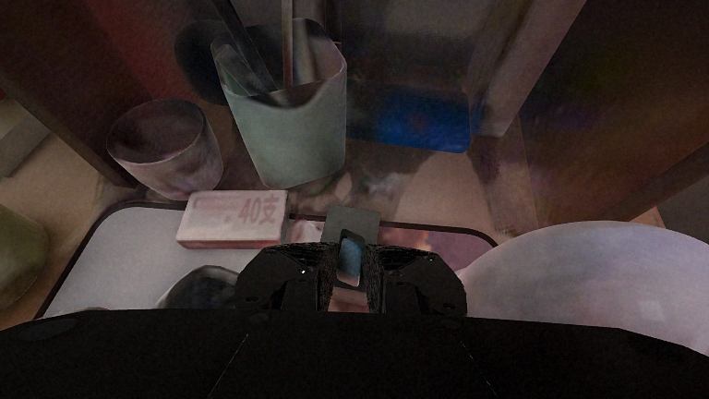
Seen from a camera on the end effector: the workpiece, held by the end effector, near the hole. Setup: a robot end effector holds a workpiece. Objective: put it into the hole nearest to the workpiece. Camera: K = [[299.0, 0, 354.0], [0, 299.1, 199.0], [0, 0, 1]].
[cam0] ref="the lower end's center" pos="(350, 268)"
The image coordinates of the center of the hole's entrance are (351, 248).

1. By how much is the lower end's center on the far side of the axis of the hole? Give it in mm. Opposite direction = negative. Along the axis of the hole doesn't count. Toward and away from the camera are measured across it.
-14.1
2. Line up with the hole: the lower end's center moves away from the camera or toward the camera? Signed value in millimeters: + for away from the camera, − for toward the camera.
+14.1
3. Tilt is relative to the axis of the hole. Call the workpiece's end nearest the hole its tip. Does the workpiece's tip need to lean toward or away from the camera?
It needs to lean away from the camera.
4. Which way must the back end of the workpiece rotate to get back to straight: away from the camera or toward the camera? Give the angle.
Toward the camera, 4°
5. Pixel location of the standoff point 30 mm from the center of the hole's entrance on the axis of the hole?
(351, 226)
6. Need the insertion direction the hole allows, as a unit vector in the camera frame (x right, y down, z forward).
[-0.02, 0.53, 0.85]
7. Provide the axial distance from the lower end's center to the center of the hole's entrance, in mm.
6.2 mm
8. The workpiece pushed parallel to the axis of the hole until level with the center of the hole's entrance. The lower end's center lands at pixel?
(350, 271)
